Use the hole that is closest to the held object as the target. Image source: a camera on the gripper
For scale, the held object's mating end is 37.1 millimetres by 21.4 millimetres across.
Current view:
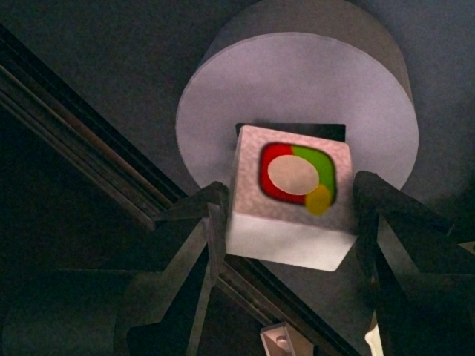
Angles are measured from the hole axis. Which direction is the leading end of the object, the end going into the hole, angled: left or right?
left
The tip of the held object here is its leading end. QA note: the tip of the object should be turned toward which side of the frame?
Right
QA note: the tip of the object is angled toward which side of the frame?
Left
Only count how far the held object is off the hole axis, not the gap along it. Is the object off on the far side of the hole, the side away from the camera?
No
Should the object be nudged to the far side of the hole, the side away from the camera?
Yes
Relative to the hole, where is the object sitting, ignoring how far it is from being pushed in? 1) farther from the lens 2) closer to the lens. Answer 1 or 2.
2
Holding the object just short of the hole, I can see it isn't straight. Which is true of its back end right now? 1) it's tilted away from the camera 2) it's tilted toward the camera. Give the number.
1
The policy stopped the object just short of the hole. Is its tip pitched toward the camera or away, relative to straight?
Its tip is pitched toward the camera.
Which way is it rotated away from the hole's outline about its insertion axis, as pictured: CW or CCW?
CW
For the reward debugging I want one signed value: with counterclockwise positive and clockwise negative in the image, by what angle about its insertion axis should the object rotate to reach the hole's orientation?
17°
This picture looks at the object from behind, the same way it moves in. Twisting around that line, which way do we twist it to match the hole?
Counterclockwise.
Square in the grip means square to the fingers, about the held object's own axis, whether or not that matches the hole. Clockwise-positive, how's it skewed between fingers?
+14°
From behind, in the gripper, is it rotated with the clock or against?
with
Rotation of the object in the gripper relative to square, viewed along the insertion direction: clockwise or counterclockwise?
Clockwise
